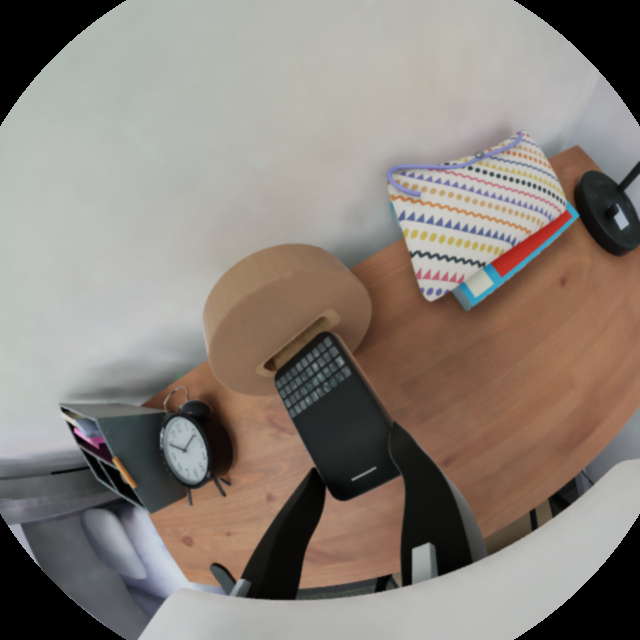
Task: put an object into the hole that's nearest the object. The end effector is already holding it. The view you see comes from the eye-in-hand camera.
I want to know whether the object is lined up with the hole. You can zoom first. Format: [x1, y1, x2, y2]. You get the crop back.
[190, 280, 480, 570]
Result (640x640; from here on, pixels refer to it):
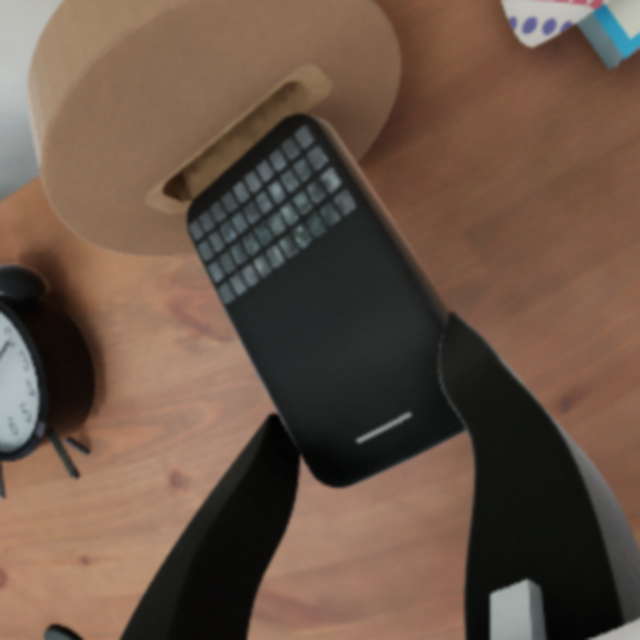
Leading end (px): (245, 161)
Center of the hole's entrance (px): (236, 145)
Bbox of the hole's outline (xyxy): [162, 81, 312, 201]
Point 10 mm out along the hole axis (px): (249, 167)
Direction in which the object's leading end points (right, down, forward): [-0.46, -0.73, 0.51]
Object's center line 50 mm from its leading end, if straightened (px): (319, 296)
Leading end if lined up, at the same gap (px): (247, 165)
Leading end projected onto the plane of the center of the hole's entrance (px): (235, 141)

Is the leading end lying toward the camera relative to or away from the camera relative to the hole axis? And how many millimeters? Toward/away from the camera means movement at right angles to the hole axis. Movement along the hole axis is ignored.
Toward, 2.1 mm

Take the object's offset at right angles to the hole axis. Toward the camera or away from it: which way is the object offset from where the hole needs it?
Toward

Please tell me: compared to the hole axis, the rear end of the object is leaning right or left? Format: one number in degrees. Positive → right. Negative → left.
0.2

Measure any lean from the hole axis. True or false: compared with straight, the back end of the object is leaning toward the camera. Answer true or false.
false

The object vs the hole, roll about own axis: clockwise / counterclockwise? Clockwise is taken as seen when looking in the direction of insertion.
Counterclockwise
